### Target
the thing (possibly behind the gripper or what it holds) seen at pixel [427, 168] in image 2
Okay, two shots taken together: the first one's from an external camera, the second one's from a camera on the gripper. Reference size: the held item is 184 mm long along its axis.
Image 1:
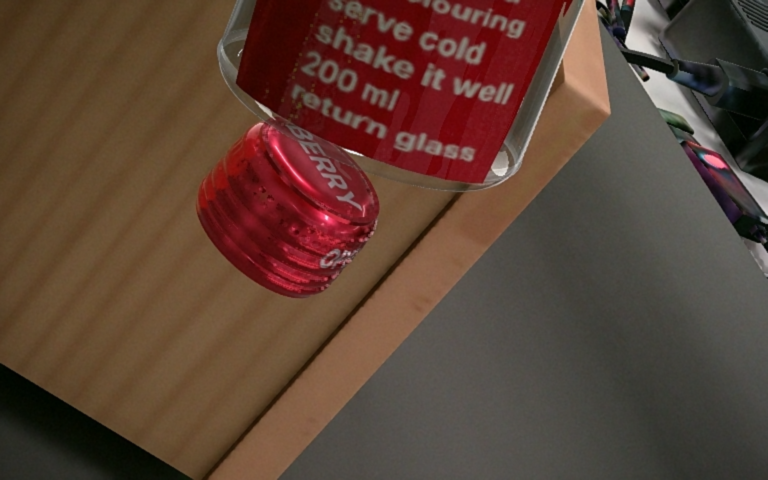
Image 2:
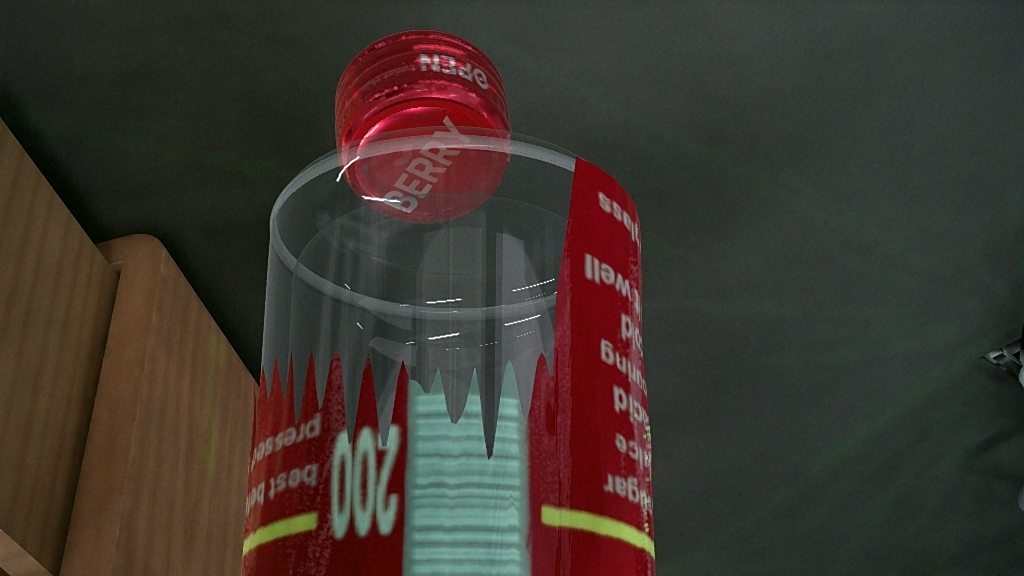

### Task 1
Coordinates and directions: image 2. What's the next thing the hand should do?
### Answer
Tilt the held item's tail end 6° to the right and 18° nearer to the camera, pivoting on its leading end. Shift the held item 3.7 mm to the left. Then guide it straight on.
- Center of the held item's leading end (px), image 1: (361, 126)
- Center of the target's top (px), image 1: (324, 165)
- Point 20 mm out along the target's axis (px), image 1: (397, 81)
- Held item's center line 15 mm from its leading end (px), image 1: (393, 44)
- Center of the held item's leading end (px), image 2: (455, 213)
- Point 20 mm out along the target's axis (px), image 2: (434, 256)
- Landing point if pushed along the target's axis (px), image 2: (450, 165)
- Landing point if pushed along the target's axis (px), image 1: (320, 173)
